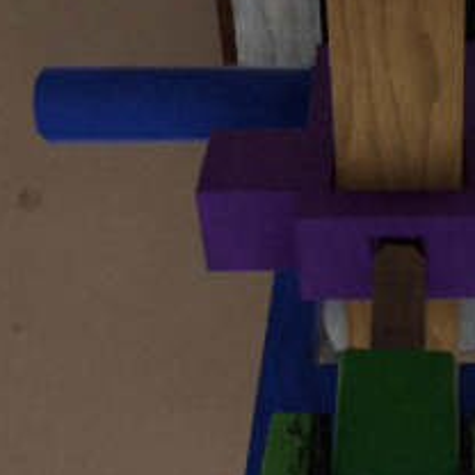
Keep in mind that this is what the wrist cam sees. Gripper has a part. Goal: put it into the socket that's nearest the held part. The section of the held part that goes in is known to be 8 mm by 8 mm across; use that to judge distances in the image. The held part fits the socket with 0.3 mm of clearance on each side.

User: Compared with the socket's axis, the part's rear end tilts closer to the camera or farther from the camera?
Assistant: Farther

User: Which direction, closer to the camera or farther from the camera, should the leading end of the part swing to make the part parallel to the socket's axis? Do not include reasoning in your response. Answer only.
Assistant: Farther

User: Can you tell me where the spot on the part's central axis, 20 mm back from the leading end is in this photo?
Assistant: (397, 343)

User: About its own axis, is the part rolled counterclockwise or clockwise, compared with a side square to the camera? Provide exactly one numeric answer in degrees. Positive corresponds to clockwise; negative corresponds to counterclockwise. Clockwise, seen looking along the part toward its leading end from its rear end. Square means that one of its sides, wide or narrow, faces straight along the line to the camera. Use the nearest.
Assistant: +1

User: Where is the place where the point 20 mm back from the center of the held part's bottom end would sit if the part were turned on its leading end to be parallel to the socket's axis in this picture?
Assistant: (398, 338)

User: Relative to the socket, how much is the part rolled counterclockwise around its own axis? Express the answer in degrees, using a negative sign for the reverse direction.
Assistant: -3

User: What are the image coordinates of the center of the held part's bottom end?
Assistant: (398, 256)

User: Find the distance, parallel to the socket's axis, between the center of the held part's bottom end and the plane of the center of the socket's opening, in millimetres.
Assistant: 13 mm

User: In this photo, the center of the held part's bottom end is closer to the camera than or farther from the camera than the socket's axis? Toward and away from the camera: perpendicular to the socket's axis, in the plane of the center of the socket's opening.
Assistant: Closer

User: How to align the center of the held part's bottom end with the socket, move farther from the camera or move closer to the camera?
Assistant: Farther

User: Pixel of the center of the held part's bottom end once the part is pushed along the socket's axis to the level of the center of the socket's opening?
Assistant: (398, 210)

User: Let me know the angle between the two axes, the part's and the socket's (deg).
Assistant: 3
